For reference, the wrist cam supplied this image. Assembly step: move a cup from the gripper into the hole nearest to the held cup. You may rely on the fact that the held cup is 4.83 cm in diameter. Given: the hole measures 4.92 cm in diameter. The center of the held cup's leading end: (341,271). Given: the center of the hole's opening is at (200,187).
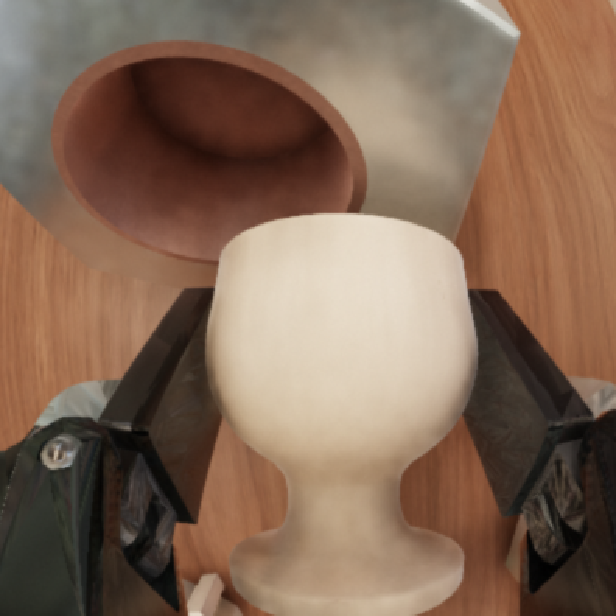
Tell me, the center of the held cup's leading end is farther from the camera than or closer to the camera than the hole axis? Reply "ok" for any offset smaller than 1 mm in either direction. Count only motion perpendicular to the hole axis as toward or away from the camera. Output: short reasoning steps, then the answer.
Leading end at (341,271), hole at (200,187)
Gap along the axis ≈ 4.4 mm
Pushed straight in, it lands at (341,251)
Its miss has a component of 47.1 px farther from the camera
Scale that way ≈ 3.16 px/mm
Offset = 47.1 / 3.16 = 14.9 mm
=> farther
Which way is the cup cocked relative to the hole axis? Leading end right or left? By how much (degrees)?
left, 1°
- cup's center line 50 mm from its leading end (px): (345,538)
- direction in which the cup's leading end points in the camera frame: [-0.03, -0.93, 0.36]
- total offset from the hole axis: 30.5 mm
